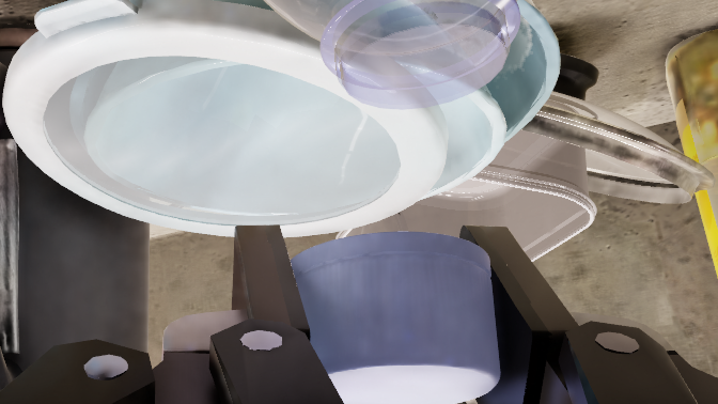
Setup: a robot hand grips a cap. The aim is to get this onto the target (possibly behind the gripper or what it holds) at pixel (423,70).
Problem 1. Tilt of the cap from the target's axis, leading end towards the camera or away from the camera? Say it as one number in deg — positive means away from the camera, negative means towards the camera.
0
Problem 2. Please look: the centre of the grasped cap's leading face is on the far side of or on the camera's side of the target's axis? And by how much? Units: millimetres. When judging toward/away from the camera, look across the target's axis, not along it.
Far side, 4.4 mm
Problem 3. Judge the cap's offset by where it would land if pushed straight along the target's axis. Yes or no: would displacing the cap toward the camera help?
Yes
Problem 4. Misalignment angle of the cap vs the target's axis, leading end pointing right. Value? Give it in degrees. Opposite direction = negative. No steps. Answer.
+3
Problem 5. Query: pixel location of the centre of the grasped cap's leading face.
[384, 268]
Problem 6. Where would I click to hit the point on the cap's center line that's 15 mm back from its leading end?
[392, 366]
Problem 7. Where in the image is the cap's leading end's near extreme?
[376, 231]
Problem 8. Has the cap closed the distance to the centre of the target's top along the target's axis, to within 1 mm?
No
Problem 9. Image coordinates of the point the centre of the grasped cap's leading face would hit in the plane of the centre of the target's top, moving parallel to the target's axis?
[361, 94]
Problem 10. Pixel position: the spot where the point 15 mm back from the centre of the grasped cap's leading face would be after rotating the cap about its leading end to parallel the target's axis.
[398, 365]
